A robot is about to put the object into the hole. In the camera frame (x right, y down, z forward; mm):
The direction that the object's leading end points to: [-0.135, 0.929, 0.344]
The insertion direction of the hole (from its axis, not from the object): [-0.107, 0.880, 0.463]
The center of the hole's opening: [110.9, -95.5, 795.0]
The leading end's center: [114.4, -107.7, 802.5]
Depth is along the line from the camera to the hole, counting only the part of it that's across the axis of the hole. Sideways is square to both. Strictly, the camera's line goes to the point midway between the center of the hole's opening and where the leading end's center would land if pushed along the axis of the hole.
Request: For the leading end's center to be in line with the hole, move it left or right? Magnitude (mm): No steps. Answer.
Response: left, 0.3 mm
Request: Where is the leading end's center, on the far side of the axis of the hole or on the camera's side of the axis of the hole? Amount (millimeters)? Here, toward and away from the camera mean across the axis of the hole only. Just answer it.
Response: far side, 12.6 mm
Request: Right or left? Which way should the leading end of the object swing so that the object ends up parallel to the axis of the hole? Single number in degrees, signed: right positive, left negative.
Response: 0.3
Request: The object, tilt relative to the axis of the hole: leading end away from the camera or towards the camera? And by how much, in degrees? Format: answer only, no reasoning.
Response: towards, 7.5°
